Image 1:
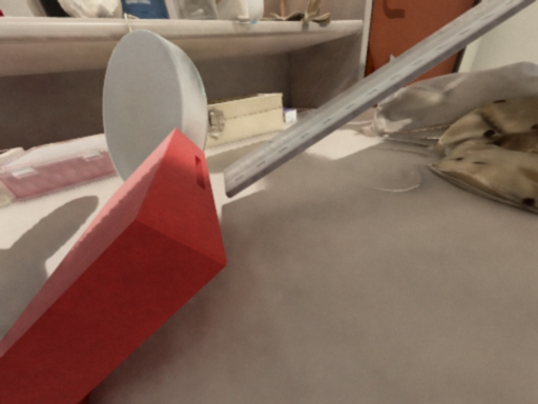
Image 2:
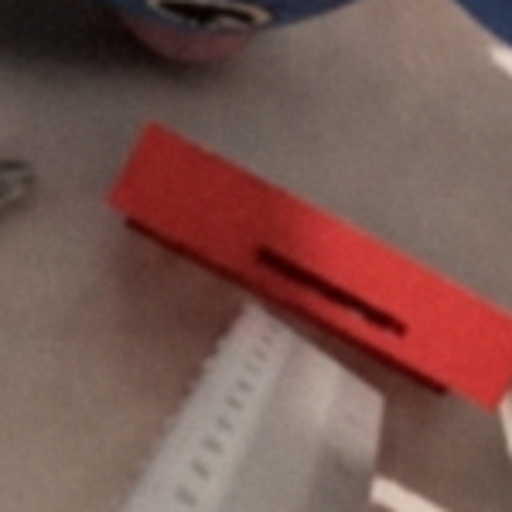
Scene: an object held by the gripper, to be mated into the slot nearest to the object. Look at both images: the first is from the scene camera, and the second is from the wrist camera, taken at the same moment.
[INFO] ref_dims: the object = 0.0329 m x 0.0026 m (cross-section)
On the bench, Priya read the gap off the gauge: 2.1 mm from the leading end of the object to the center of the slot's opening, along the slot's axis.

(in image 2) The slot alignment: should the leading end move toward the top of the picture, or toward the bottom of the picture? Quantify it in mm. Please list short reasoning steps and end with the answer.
Leading end at [313, 353], slot at [331, 292]
Gap along the axis ≈ 2.1 mm
Pushed straight in, it lands at [313, 352]
Its miss has a component of 60.0 px toward the bottom of the picture
Scale that way ≈ 5.08 px/mm
Offset = 60.0 / 5.08 = 11.8 mm
Answer: up, 11.8 mm

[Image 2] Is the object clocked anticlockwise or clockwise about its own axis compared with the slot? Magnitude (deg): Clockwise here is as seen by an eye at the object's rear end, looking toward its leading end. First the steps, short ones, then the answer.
Across its leading end, its midline runs from [244, 304] to [381, 401]
Matched to the slot, that would run from [239, 312] to [386, 393]
So it's rolled about 7° clockwise
Answer: clockwise, 7 deg

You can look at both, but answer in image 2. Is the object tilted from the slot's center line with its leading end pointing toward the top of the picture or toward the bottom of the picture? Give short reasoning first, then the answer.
Leading end at [313, 353]
50 mm back along its center line: [285, 432]
If it were straight, that would be at [327, 385]
The difference has a component of 48.6 px toward the bottom of the picture
At about 6.33 px/mm, that's 48.6 / 6.33 = 7.7 mm
Its rear end leans asin(7.7 / 50) = 9° that way, so its leading end points toward the top of the picture
Answer: up

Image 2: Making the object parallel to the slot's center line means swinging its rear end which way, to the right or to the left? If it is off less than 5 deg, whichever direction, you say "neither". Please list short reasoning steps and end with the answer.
Leading end at [313, 353]
50 mm back along its center line: [285, 432]
If it were straight, that would be at [327, 385]
The difference has a component of 40.5 px to the left
At about 6.37 px/mm, that's 40.5 / 6.37 = 6.4 mm
Its rear end leans asin(6.4 / 50) = 7° that way, so its leading end points to the right
Answer: right
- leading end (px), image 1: [225, 182]
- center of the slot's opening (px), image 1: [199, 169]
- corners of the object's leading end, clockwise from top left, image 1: [222, 170], [225, 174], [228, 200], [224, 194]
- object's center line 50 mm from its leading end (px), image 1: [323, 119]
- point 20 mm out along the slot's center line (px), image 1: [235, 132]
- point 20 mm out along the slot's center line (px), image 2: [337, 298]
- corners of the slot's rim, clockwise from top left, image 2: [259, 244], [409, 325], [401, 340], [251, 259]
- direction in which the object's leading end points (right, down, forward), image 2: [0.21, -0.33, 0.92]
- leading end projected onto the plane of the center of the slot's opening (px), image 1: [221, 186]

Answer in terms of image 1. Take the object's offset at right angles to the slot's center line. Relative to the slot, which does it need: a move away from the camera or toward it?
toward

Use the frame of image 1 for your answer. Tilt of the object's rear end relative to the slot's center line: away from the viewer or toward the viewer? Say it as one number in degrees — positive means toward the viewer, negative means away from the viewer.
-1

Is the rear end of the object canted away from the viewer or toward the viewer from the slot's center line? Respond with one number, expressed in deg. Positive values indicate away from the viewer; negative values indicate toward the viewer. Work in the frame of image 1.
1
